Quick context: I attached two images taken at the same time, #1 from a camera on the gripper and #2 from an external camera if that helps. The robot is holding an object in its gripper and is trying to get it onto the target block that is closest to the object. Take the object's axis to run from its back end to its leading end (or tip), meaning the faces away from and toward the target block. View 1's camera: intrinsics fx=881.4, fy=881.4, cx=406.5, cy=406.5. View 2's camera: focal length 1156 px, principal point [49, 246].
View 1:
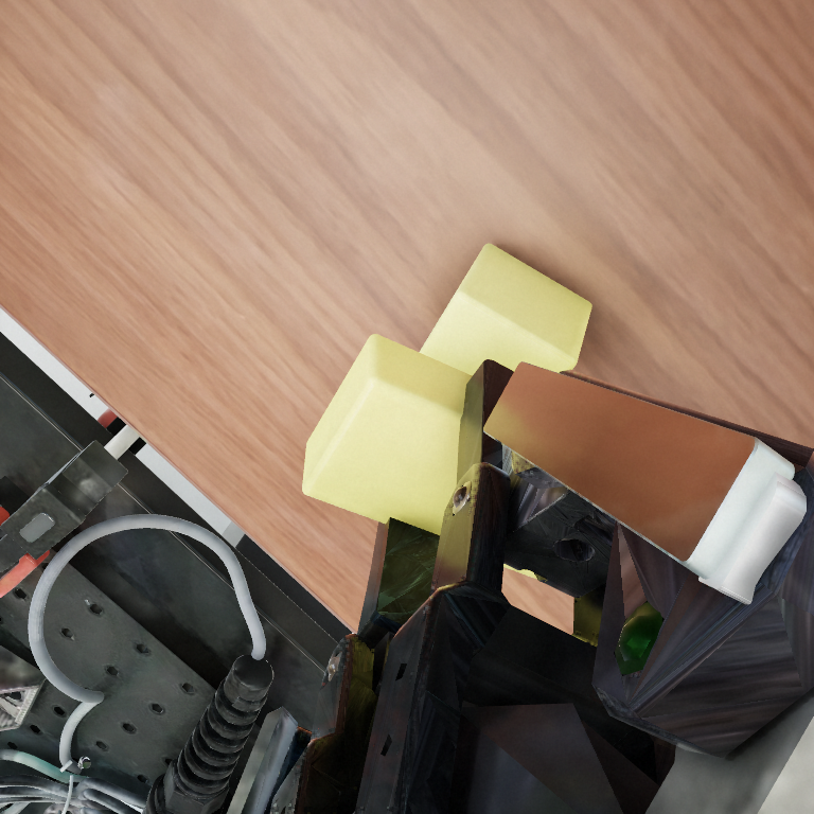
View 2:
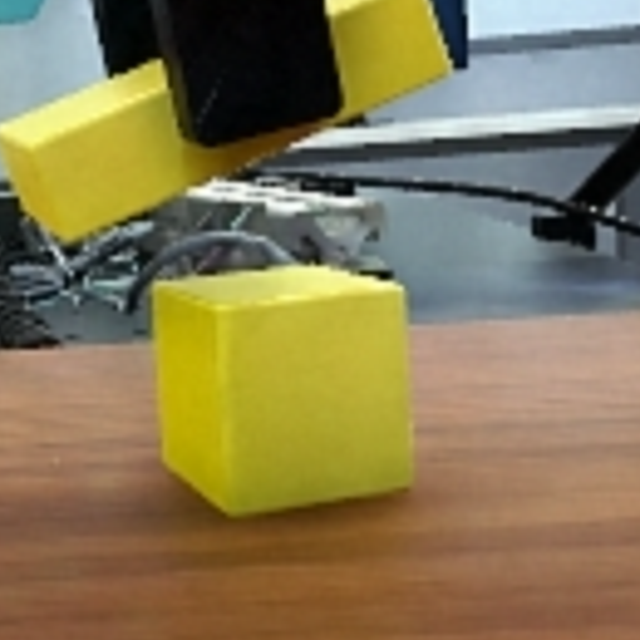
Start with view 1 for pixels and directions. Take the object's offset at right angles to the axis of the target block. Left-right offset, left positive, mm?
-4 mm

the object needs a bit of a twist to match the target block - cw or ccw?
ccw

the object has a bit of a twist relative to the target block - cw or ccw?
cw

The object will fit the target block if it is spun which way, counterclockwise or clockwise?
counterclockwise

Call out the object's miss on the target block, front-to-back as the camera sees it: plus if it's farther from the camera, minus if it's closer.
+3 mm

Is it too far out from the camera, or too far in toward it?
Too far out from the camera, 3 mm.

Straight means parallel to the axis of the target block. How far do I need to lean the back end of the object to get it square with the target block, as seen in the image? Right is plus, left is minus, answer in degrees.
-19.1°
